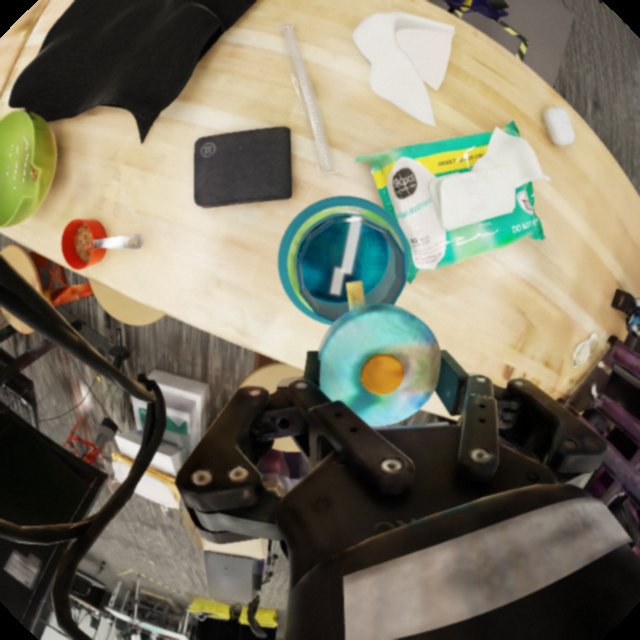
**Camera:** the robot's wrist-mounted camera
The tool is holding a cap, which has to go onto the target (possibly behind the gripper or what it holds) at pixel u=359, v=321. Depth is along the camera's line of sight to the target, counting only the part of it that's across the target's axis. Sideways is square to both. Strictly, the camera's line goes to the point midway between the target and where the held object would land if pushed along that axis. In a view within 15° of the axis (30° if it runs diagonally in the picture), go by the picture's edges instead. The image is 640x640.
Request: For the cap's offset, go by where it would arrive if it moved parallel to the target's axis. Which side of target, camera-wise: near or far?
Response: Far.
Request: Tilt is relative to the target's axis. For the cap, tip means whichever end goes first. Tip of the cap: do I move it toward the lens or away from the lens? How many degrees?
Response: Toward the lens, 7°
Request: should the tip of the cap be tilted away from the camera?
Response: no
